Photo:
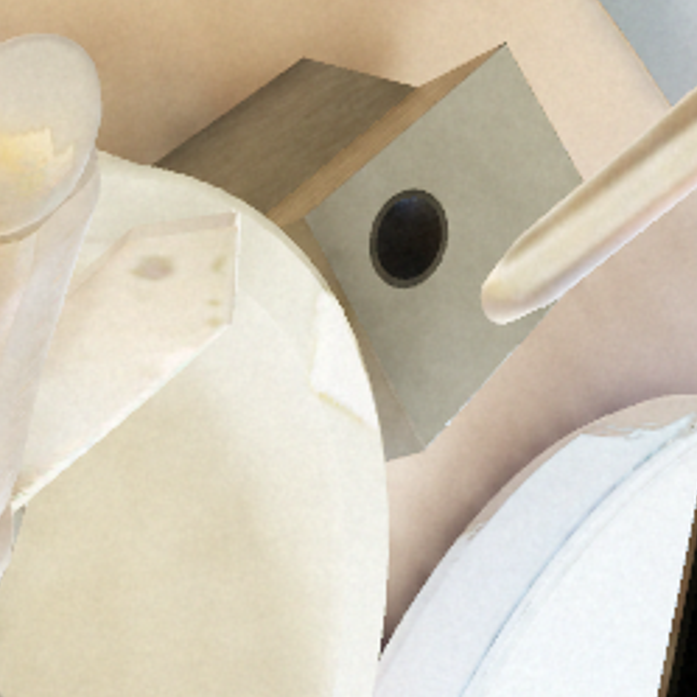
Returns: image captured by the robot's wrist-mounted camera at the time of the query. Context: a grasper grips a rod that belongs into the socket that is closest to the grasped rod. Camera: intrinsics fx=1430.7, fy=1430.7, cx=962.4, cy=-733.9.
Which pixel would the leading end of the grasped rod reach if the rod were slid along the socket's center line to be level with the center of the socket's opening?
(353, 349)
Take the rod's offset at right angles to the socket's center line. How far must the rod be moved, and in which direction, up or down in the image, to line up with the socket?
8.9 mm up
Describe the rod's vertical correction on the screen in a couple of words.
Move it up
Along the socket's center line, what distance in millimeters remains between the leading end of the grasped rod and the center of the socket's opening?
31.9 mm
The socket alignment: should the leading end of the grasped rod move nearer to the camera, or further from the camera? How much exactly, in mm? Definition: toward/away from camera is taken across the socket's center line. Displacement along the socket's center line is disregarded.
further, 8.2 mm
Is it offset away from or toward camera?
Toward
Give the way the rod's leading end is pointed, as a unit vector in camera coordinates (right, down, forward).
[-0.61, 0.68, 0.40]
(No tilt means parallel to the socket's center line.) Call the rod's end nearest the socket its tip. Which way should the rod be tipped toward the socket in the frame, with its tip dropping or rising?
rising
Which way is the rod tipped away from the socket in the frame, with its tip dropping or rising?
dropping
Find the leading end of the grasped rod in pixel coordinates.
(502, 296)
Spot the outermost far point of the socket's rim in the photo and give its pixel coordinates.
(441, 226)
